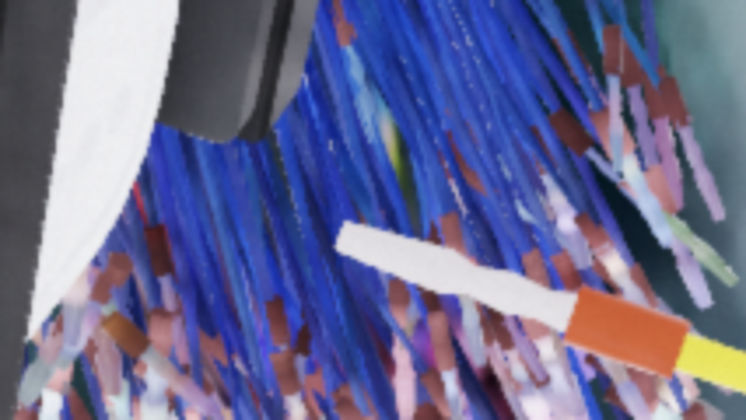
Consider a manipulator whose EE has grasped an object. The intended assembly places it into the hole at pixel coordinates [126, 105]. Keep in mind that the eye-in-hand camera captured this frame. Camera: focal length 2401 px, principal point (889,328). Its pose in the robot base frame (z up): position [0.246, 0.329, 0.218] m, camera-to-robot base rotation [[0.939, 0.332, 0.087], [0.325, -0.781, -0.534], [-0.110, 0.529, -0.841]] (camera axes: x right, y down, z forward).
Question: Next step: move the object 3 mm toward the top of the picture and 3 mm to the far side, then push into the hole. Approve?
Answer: Yes. It's already straight, so go ahead.

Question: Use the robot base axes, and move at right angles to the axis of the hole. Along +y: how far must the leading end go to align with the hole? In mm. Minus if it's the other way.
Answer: 0

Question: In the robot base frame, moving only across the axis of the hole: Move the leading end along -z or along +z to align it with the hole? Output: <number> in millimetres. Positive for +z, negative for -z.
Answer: -4

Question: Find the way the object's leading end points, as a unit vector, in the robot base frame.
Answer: [-1.00, 0.00, 0.02]

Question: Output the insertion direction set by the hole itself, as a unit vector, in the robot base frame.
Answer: [-1.00, 0.00, 0.00]

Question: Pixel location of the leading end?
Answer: (340,235)

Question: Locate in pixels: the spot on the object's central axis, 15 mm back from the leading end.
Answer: (629,333)

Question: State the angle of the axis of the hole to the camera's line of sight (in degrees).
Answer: 77°

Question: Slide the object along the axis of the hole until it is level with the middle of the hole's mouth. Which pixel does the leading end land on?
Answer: (94,149)

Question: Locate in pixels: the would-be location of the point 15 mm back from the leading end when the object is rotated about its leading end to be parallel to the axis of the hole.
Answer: (628,336)

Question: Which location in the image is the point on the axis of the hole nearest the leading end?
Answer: (366,189)
